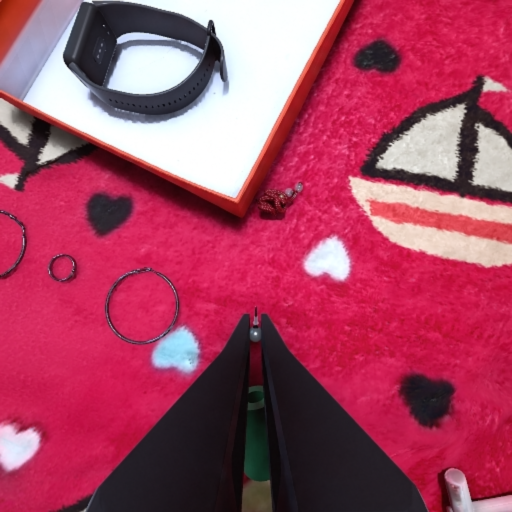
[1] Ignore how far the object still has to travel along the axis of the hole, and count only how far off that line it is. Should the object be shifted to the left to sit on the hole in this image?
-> Yes
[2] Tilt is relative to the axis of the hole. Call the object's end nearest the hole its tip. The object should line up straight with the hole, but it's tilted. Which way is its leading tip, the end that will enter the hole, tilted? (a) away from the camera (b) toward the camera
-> a
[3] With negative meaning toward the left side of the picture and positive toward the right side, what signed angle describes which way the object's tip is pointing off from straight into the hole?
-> -8°
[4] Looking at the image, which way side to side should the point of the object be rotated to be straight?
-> Right
